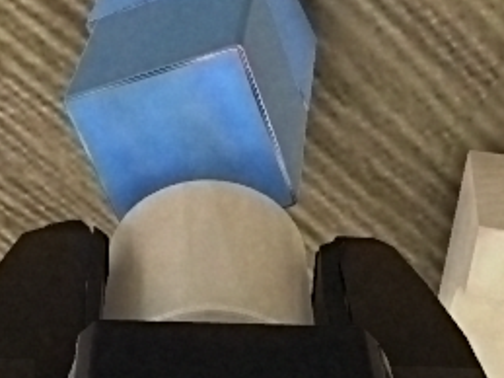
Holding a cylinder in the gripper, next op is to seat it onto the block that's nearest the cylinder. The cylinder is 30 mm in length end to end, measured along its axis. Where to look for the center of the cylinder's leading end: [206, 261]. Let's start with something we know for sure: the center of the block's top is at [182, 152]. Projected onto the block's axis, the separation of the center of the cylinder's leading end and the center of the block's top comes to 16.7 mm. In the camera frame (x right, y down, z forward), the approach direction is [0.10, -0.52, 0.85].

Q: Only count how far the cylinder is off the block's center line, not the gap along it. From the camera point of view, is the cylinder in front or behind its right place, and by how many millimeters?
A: Behind, 7.5 mm
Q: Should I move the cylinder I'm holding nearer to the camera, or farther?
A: I should move it nearer.
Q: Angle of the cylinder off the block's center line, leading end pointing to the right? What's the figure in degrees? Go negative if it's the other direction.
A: -7
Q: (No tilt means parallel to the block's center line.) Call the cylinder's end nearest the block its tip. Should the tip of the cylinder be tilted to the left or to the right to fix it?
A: The tip should be tilted to the right.
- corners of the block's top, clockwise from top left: [57, 98], [239, 43], [304, 206], [130, 251]
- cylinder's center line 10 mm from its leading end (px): [207, 303]
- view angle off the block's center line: 31°
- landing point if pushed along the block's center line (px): [218, 202]
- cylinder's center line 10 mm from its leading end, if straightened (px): [198, 301]
